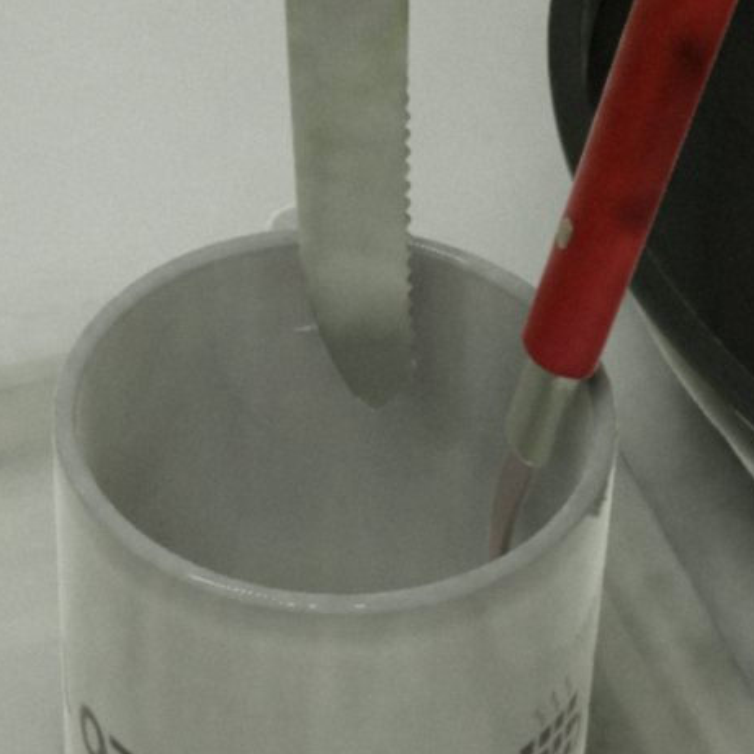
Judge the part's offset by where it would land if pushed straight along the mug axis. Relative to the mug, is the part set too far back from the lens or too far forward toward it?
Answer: Too far forward toward the lens, 2.8 mm.
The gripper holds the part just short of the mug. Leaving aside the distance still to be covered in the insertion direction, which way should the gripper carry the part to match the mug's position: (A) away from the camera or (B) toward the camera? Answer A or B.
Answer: A
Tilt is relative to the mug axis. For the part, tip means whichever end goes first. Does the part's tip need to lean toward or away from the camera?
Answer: It needs to lean away from the camera.
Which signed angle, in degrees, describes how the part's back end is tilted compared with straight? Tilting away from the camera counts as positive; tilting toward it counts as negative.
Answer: +5.3°
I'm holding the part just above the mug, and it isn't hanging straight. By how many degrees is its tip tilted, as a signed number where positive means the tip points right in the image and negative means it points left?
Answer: 3.3°
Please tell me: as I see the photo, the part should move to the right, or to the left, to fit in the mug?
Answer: To the left
